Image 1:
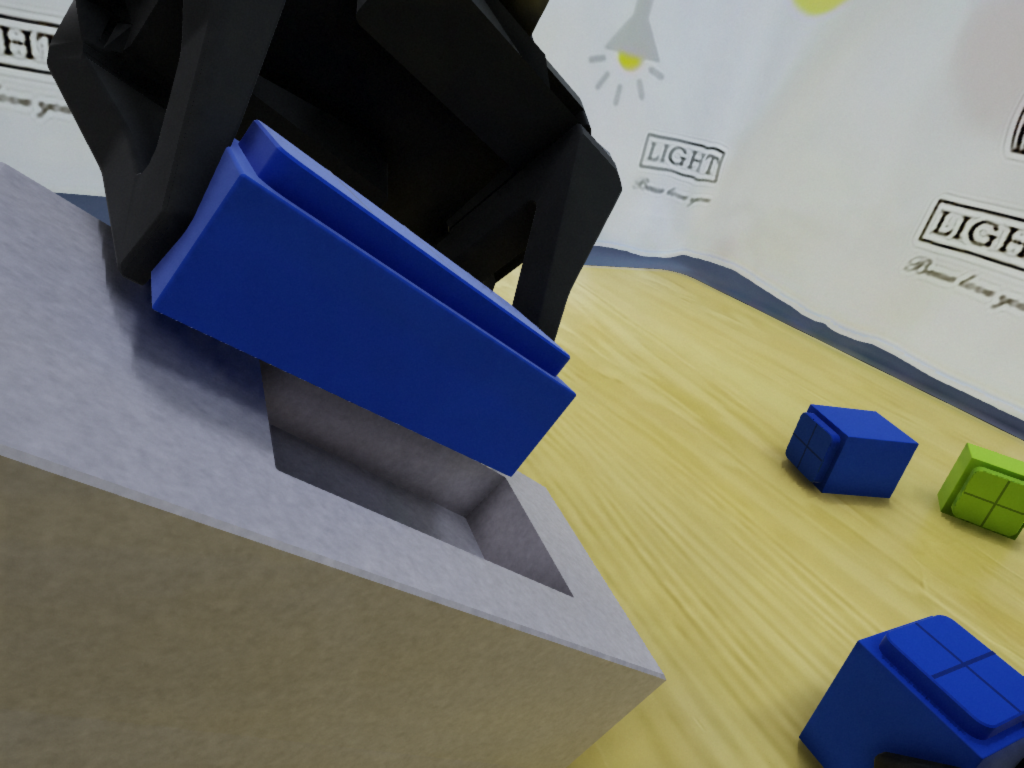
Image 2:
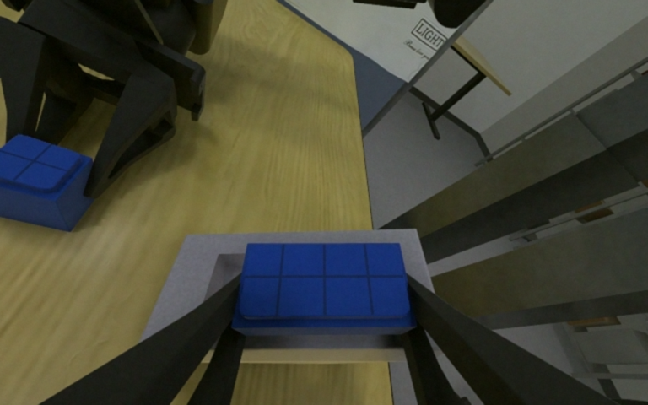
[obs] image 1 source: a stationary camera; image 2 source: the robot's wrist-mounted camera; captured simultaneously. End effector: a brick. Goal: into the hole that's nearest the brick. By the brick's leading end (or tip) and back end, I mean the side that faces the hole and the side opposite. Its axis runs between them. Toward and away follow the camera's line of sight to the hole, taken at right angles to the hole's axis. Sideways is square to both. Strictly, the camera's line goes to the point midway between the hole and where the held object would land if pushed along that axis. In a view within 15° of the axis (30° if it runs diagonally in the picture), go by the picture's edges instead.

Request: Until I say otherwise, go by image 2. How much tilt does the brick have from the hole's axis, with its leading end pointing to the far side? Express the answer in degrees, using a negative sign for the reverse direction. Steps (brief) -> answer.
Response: If it were straight, the brick would be seen about 20° from end-on
It's seen about 15° from end-on
Its back end leans 20 - 15 = 5° to the near side, so its leading end points to the far side
Final answer: +5
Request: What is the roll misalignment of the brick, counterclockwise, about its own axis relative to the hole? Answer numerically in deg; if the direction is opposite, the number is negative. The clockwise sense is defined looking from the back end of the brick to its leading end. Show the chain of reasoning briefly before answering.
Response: Across its leading end, its midline runs from x=251, y=294 to x=395, y=294
Matched to the hole, that would run from x=251, y=294 to x=395, y=295
So it's rolled about 1° counterclockwise
Final answer: +1
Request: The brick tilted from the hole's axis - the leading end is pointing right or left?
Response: left
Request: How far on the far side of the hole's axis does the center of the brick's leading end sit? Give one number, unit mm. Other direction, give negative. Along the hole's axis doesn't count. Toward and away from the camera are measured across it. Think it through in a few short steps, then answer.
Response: Image 2: leading end at x=323, y=294, hole at x=276, y=285
Image 1: leading end at x=344, y=363, hole at x=426, y=474
Let g be the gap along the axis, d the offset away from image 2's camera, and s the offset to the right in image 2
s ≈ 19.1 mm
In image 2 it looks -13.7 mm out along the axis: 0.43 g + 0.89 d - 0.16 s = -13.7
In image 1 it looks 3.8 mm out along the axis: 0.94 g - 0.16 d - 0.31 s = 3.8
Solving: g = 7.7 mm, d = -15.7 mm
Final answer: -15.7
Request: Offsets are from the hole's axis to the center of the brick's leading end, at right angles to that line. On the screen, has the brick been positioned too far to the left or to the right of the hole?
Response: It has been positioned too far to the right.
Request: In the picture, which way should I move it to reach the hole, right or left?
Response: left
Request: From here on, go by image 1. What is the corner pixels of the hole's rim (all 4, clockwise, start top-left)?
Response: x=255, y=332, x=505, y=477, x=574, y=598, x=275, y=469
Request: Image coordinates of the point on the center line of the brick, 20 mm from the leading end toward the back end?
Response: x=414, y=267
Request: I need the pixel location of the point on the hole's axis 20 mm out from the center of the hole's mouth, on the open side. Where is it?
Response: x=500, y=398
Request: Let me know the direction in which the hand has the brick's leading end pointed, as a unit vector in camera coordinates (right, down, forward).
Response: [-0.61, 0.78, 0.13]
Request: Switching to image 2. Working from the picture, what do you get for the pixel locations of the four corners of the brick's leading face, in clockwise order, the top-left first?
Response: x=256, y=260, x=389, y=260, x=402, y=334, x=244, y=335
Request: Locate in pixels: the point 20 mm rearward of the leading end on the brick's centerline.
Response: x=324, y=280
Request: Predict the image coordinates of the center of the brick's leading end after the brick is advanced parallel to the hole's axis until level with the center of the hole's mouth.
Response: x=324, y=300
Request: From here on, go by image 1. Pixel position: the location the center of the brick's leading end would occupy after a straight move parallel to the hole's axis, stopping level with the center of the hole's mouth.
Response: x=315, y=396
